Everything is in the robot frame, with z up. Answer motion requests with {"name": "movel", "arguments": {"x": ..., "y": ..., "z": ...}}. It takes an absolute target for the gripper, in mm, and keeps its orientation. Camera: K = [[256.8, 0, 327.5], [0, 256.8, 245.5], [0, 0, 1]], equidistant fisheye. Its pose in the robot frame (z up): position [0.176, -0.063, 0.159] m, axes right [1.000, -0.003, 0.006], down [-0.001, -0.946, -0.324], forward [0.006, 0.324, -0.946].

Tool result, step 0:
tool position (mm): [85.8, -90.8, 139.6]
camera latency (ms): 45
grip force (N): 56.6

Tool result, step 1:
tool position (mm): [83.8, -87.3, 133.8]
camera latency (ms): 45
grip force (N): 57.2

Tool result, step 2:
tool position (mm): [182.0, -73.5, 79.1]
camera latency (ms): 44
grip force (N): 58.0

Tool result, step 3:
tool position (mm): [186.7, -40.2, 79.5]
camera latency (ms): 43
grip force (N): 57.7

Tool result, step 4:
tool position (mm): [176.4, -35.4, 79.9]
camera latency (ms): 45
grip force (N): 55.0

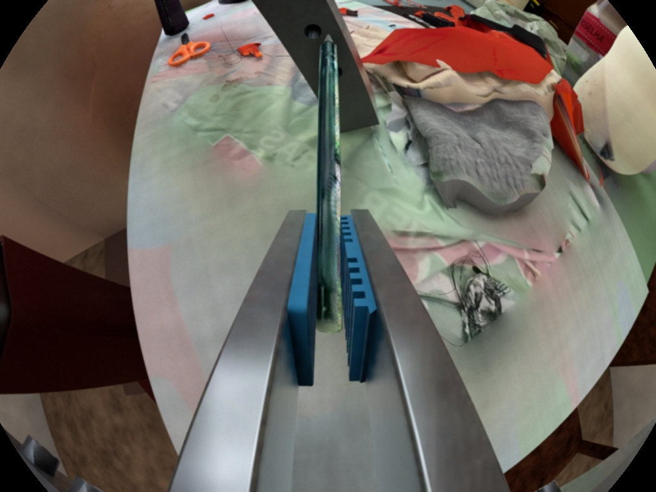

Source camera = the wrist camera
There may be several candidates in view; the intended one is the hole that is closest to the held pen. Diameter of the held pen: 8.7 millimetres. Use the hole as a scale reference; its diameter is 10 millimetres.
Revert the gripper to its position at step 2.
{"name": "movel", "arguments": {"x": 182.0, "y": -73.5, "z": 79.1}}
